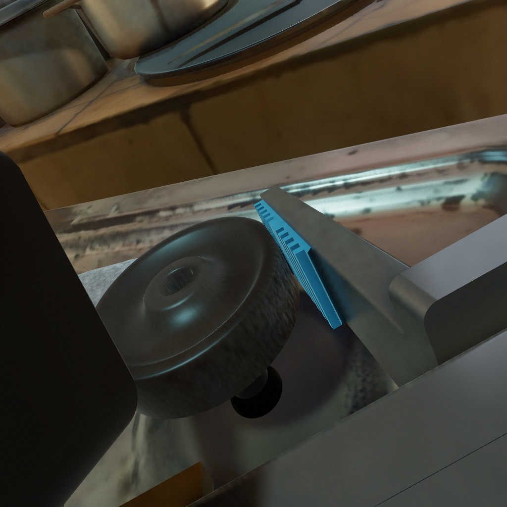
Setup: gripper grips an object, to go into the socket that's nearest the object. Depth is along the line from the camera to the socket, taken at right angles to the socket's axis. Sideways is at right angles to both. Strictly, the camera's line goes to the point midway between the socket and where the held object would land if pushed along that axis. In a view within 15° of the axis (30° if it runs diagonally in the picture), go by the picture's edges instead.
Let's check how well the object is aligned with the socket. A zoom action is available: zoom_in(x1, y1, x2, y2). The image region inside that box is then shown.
zoom_in(170, 260, 350, 440)
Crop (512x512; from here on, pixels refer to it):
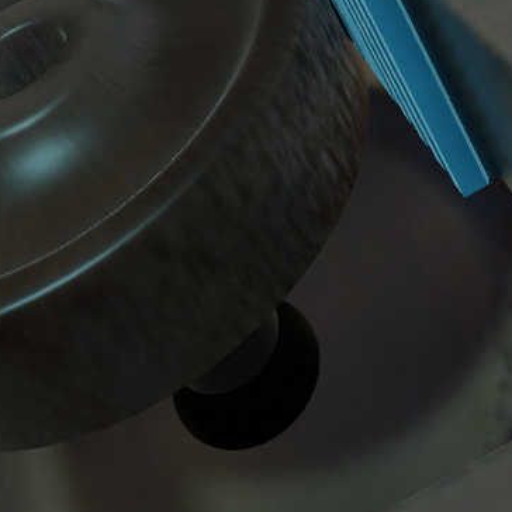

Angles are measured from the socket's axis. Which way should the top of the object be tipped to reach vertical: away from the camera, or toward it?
toward

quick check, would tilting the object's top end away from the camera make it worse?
yes

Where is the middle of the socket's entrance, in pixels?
[244, 369]

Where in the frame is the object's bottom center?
[229, 344]

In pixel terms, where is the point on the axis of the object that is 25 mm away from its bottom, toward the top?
[141, 229]

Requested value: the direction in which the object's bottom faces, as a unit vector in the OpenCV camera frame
[0.41, 0.73, 0.55]

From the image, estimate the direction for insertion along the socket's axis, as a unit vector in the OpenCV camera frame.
[0.37, 0.67, 0.64]

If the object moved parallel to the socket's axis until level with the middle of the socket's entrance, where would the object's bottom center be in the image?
[247, 366]

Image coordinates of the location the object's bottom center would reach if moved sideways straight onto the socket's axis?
[226, 347]

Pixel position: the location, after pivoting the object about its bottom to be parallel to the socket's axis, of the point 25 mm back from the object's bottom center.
[148, 245]
